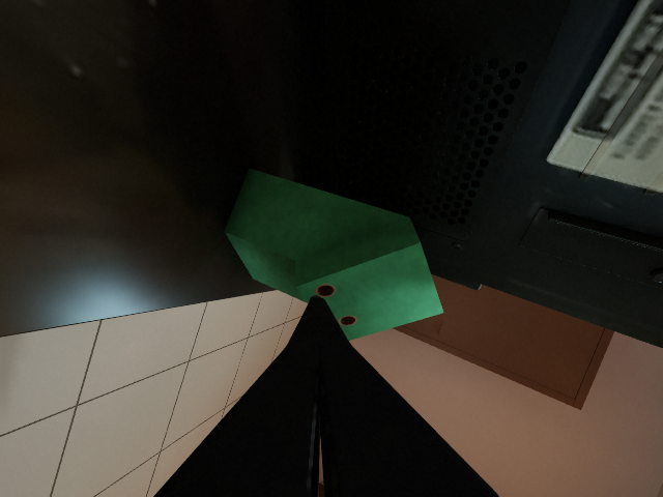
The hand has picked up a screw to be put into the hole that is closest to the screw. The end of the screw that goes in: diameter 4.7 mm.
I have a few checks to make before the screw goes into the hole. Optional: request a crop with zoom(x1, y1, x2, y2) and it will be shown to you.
zoom(270, 230, 380, 340)
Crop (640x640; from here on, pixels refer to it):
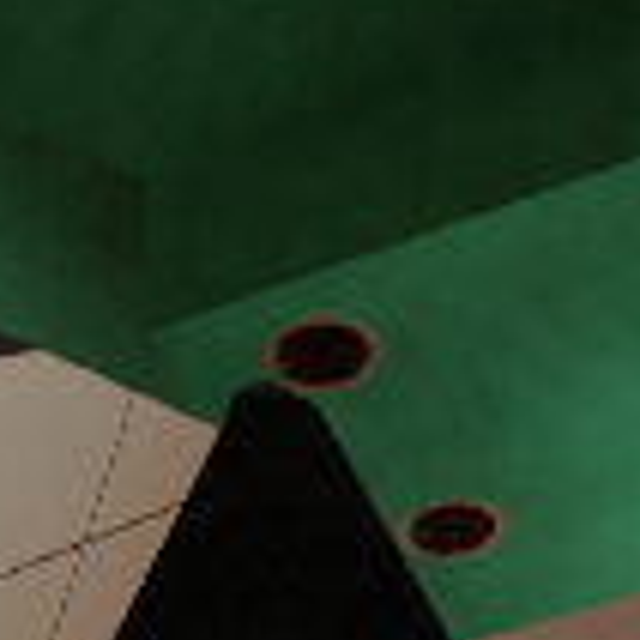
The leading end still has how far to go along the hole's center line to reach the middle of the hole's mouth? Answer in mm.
2.6 mm
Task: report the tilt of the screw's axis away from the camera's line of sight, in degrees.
33°
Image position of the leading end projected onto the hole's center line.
(323,385)
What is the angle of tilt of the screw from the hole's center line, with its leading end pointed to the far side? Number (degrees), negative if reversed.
+19
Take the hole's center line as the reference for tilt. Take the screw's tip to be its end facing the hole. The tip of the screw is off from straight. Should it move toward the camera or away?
toward
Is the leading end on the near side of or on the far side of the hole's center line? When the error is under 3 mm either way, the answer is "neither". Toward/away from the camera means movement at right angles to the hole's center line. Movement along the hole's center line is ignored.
neither
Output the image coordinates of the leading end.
(265,407)
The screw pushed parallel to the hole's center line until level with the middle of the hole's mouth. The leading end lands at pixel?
(263,376)
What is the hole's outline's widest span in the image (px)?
98 px
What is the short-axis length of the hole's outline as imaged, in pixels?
62 px
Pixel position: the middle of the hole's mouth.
(321,354)
